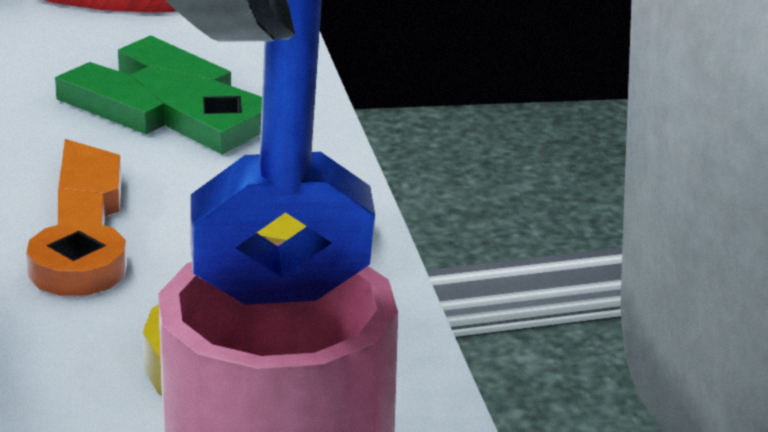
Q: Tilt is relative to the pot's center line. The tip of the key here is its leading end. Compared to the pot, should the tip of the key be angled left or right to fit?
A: Right.
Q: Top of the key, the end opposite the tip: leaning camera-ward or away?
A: Camera-ward
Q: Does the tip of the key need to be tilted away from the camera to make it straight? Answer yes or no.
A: no
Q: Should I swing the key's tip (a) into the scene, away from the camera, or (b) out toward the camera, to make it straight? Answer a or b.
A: b
